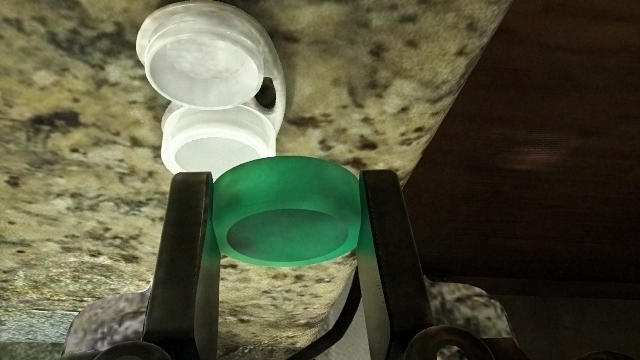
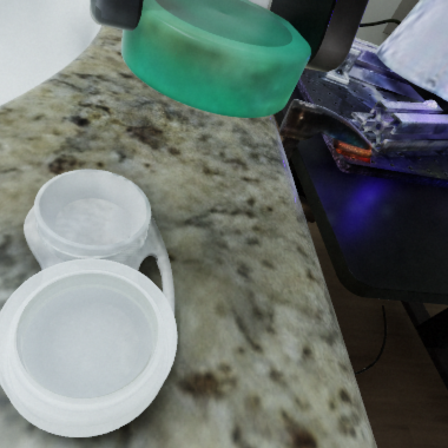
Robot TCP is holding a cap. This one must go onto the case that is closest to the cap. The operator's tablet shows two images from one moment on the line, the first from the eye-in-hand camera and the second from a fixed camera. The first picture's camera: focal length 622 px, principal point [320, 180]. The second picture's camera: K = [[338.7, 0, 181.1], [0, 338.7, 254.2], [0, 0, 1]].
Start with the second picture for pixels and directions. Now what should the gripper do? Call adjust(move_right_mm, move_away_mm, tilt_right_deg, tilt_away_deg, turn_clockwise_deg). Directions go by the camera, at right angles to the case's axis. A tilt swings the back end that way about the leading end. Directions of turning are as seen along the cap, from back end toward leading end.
adjust(-18.1, -5.0, -1, -1, 0)

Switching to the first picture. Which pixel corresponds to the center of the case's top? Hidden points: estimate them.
[204, 75]

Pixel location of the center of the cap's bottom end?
[286, 196]

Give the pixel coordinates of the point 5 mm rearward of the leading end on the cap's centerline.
[287, 218]

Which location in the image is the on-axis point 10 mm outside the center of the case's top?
[201, 110]

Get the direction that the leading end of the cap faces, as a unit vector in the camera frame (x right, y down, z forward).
[-0.05, -0.86, 0.51]

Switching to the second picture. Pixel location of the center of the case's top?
[95, 205]

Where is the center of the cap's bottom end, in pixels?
[207, 71]

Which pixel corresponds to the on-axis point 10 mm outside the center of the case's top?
[96, 171]

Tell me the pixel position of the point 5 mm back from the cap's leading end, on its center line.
[215, 40]

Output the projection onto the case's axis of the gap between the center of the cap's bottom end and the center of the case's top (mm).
33.0

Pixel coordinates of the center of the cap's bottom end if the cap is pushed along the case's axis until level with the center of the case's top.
[171, 204]

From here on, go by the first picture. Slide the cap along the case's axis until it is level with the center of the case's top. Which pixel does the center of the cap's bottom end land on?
[286, 69]

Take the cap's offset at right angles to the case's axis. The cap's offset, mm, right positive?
18.4 mm

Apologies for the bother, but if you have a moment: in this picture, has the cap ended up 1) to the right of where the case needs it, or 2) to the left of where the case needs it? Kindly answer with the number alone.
1
